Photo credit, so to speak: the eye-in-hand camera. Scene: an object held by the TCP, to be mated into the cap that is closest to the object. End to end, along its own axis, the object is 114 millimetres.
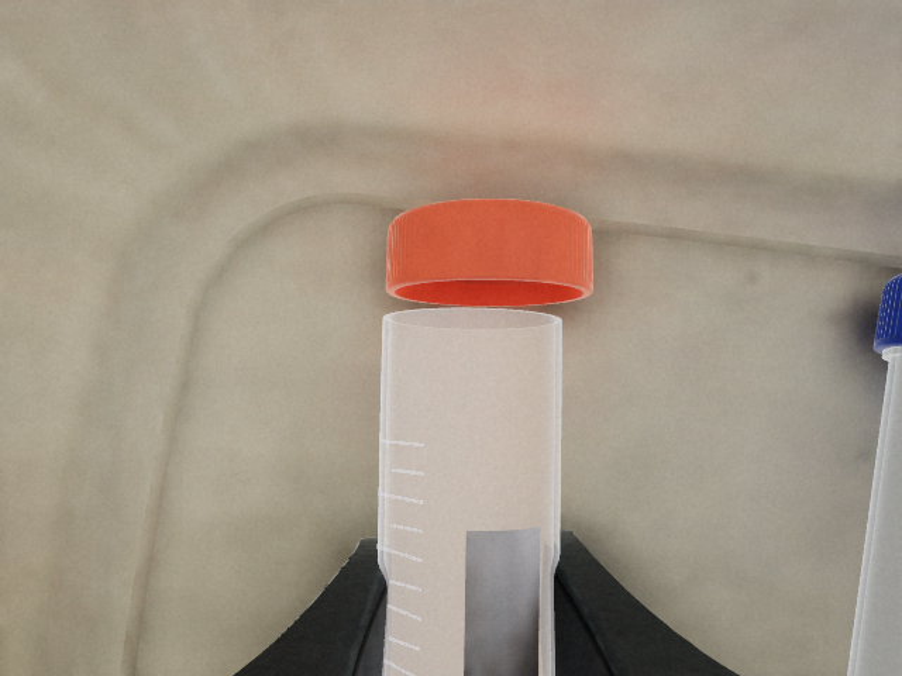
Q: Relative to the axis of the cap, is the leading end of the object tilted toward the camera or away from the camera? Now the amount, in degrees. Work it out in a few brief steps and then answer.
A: Leading end at (471, 320)
50 mm back along its center line: (467, 628)
If it were straight, that would be at (468, 625)
The difference has a component of 2.7 px toward the camera
At about 2.26 px/mm, that's 2.7 / 2.26 = 1.2 mm
Its rear end leans asin(1.2 / 50) = 1° that way, so its leading end points away from the camera
So: 1° away
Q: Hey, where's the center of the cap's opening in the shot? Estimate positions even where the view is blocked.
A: (488, 294)
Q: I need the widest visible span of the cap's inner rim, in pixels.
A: 190
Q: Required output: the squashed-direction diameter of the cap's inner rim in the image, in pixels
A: 26
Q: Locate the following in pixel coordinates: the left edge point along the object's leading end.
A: (383, 319)
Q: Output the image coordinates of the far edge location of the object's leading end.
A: (472, 329)
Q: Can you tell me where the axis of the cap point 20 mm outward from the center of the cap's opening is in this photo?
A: (487, 412)
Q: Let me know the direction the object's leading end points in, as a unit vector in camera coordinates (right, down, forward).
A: [0.02, -1.00, 0.09]
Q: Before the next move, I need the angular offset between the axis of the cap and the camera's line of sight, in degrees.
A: 82
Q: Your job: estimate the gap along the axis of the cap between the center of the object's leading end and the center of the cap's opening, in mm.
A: 4.6
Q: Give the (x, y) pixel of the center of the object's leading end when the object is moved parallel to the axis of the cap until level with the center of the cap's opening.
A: (472, 293)
